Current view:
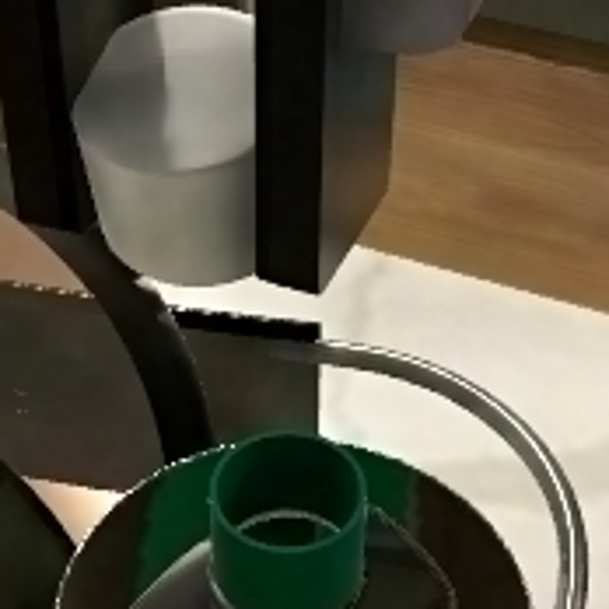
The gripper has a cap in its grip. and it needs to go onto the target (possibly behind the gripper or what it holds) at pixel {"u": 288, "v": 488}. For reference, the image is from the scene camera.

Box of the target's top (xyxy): [209, 429, 367, 552]
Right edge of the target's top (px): [367, 486]
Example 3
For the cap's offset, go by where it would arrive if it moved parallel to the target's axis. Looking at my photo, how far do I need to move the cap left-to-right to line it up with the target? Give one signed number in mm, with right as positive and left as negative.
+8.7 mm
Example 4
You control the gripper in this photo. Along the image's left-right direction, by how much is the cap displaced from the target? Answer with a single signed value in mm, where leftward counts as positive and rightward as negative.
+8.7 mm
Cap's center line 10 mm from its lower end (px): [194, 139]
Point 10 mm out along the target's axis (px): [287, 437]
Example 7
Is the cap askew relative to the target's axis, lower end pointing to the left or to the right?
Right
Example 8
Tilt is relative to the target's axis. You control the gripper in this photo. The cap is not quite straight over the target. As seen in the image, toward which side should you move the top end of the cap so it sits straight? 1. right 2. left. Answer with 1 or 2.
1
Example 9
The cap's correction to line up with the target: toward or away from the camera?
Toward
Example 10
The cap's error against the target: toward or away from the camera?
Away
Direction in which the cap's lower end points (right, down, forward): [0.11, 0.54, 0.83]
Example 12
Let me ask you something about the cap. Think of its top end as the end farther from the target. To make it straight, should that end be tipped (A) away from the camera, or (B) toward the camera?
A
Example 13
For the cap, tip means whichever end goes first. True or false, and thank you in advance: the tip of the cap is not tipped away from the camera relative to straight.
False
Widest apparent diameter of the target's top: 158 px
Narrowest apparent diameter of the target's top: 122 px
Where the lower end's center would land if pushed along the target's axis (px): [219, 477]
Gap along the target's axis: 46.5 mm
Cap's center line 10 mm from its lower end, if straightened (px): [202, 127]
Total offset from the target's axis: 9.0 mm
